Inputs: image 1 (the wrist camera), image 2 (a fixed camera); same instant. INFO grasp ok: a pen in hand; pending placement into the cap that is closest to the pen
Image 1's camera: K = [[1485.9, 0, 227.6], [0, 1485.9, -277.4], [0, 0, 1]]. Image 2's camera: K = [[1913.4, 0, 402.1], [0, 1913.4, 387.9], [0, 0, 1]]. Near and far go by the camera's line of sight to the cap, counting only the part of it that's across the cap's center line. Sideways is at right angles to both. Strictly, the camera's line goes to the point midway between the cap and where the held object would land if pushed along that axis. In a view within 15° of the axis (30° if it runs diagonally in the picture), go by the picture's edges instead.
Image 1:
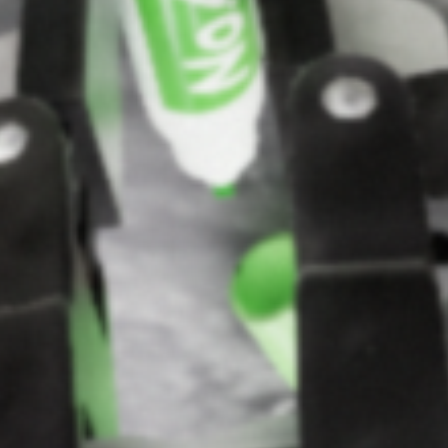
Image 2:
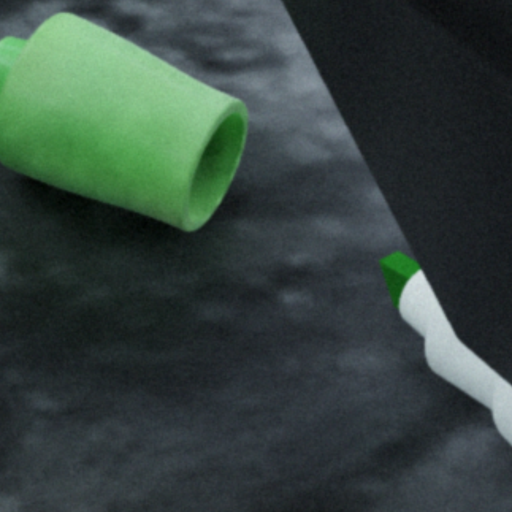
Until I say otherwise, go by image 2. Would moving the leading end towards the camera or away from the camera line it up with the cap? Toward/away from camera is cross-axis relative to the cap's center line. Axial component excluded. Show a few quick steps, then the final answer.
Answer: Image 2: leading end at [388, 266], cap at [216, 167]
Image 1: leading end at [224, 188], cap at [270, 277]
Let g be the gap along the axis, d the offset away from image 2's camera, and s the offset downward in image 2
s ≈ 2.5 mm
In image 2 it looks 20.7 mm out along the axis: 0.95 g + 0.3 d = 20.7
In image 1 it looks 13.6 mm out along the axis: 0.7 g + 0.68 d + 0.21 s = 13.6
Solving: g = 23.3 mm, d = -4.7 mm
=> away

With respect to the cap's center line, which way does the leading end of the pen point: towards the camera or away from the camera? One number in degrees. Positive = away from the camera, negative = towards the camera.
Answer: 26

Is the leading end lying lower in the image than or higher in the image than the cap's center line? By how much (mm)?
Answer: lower, 2.5 mm

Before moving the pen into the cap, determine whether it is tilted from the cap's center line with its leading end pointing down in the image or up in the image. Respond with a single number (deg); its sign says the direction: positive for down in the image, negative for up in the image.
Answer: -6
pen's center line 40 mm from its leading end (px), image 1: [192, 39]
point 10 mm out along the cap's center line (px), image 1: [238, 242]
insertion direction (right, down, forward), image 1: [0.51, 0.72, 0.48]
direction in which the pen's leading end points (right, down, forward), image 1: [0.10, 0.70, 0.70]
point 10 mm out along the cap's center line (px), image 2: [297, 202]
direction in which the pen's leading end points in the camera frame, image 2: [-0.68, -0.45, 0.58]
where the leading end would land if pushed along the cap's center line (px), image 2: [195, 183]
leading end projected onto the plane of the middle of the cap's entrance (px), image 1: [300, 272]

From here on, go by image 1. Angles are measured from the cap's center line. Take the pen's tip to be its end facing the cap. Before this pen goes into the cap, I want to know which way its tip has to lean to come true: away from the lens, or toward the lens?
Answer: Toward the lens

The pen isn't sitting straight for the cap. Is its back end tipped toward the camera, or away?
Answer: Toward
